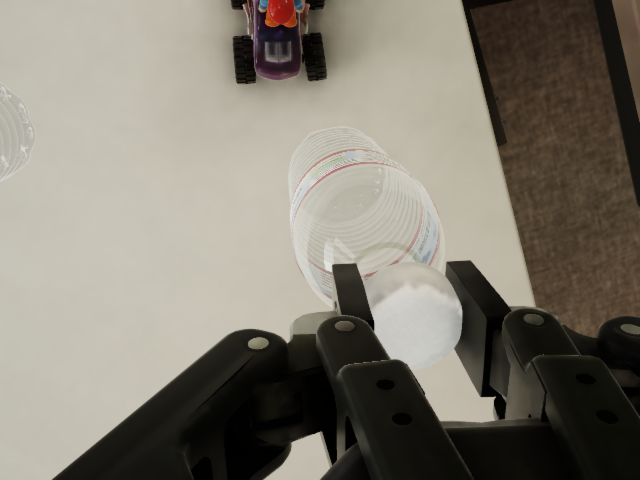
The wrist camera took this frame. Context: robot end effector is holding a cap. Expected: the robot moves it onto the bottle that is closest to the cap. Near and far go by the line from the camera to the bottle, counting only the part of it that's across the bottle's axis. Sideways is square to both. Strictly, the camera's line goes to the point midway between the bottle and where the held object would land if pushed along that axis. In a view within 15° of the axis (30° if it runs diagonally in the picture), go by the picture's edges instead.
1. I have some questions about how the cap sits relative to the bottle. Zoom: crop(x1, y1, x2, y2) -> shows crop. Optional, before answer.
crop(230, 190, 480, 440)
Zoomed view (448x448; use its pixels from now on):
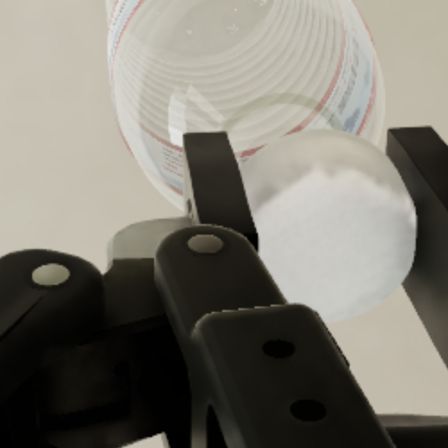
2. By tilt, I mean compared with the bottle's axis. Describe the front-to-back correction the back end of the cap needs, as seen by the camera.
Leaning toward the camera
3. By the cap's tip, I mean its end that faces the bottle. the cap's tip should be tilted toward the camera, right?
no
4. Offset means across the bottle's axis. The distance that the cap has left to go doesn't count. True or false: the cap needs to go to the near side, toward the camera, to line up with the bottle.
False
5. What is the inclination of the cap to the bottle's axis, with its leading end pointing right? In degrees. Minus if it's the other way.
2.6
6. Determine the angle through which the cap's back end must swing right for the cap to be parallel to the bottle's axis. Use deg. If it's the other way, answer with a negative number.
2.6
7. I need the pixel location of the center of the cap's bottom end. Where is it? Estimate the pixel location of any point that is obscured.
(313, 210)
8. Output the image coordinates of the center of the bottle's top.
(291, 181)
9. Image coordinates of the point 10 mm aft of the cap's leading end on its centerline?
(326, 243)
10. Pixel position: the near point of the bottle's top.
(266, 131)
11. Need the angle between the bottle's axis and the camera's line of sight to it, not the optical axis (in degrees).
26.3 deg
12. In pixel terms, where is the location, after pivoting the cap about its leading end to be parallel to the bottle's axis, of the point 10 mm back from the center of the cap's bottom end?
(327, 239)
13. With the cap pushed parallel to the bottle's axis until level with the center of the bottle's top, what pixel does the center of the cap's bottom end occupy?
(276, 136)
